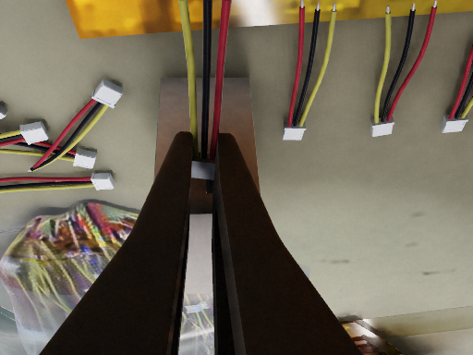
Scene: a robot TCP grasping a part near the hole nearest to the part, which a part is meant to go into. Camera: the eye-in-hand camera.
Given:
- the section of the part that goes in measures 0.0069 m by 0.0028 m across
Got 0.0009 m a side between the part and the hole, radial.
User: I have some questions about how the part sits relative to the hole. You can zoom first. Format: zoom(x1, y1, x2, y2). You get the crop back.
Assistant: zoom(150, 60, 320, 230)
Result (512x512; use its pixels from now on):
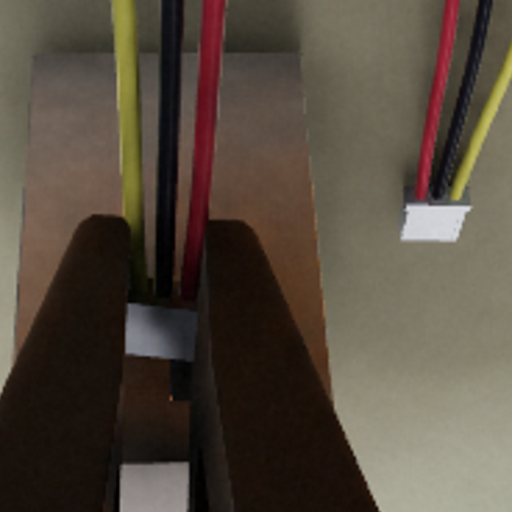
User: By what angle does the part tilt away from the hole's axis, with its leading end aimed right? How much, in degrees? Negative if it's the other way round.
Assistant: -3.8
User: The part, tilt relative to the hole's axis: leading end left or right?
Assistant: Left
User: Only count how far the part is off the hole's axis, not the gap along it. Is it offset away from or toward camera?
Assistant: Toward
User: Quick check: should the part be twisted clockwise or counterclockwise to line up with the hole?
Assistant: counterclockwise
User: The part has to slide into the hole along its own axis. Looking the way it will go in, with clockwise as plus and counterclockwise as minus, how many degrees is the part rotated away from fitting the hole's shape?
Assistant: +6.5°
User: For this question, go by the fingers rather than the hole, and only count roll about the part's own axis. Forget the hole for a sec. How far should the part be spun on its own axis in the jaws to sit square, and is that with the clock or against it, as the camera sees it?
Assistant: 5.2 degrees against the clock
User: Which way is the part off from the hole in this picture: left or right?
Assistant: left
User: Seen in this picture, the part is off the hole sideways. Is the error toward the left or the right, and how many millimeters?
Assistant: Toward the left, 5.0 mm
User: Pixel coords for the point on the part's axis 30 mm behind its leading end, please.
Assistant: [182, 36]
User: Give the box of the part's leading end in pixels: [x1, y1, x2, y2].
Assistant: [115, 326, 202, 365]
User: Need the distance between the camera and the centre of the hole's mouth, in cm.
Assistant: 11.3 cm
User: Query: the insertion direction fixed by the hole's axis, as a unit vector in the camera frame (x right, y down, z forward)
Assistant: [-0.04, 0.59, 0.80]
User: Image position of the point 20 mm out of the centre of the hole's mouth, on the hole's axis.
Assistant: [228, 204]
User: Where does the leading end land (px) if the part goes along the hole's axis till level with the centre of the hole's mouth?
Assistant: [161, 390]
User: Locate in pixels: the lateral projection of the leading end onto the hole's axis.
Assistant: [225, 331]
